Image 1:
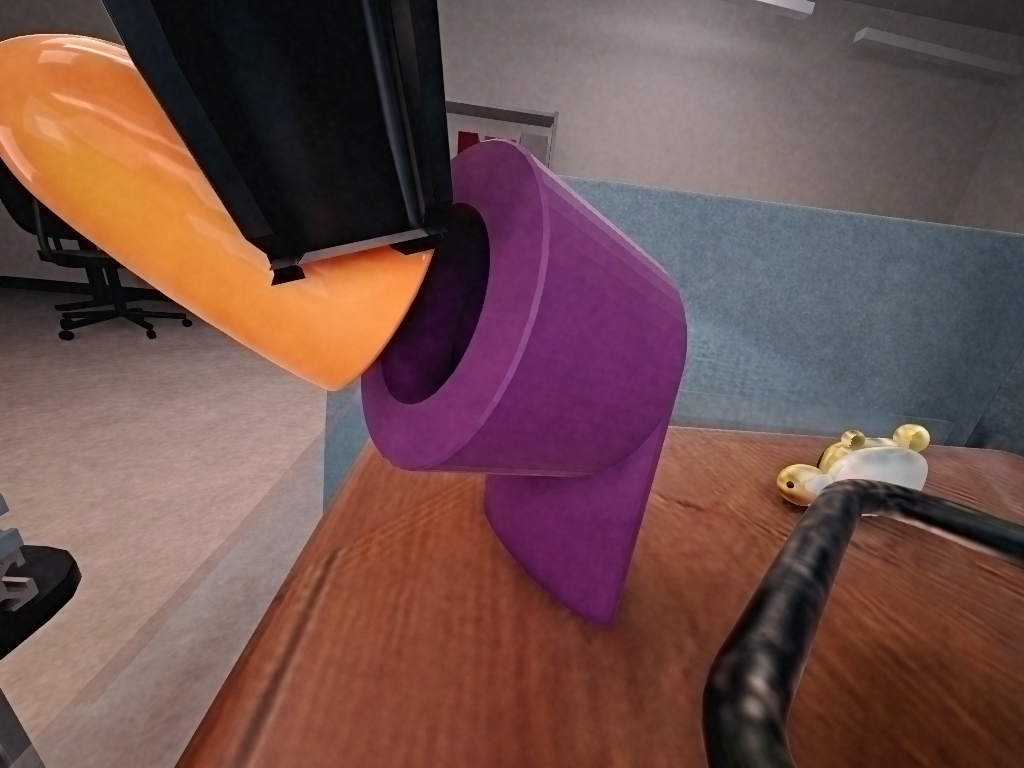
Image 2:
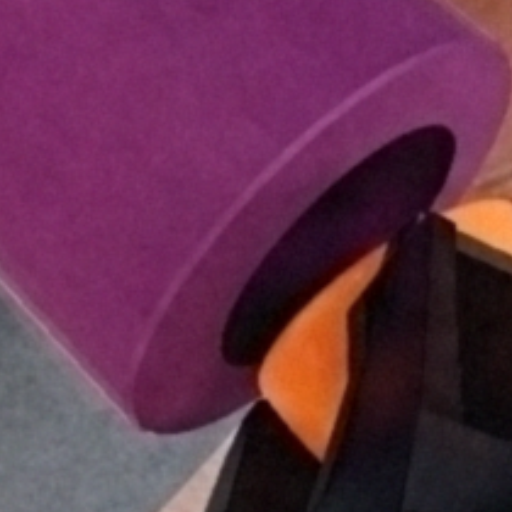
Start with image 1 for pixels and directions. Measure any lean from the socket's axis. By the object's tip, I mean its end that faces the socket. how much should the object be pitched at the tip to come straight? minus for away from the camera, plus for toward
-4.2°

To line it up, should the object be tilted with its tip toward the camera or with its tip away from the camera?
Tilt it 4.2° with its tip away from the camera.

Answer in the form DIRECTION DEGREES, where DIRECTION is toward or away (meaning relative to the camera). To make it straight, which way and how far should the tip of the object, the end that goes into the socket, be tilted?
away 4.2

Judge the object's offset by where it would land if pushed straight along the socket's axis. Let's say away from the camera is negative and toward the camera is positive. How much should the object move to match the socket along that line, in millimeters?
+2 mm

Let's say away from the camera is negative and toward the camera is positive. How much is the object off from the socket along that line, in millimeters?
-2 mm

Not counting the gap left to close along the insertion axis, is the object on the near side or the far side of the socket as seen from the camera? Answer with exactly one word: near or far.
far

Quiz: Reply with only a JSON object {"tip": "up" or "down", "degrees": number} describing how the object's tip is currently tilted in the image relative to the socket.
{"tip": "down", "degrees": 10.6}

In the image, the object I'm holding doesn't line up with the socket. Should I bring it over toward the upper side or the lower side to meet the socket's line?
upper

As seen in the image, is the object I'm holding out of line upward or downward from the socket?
downward
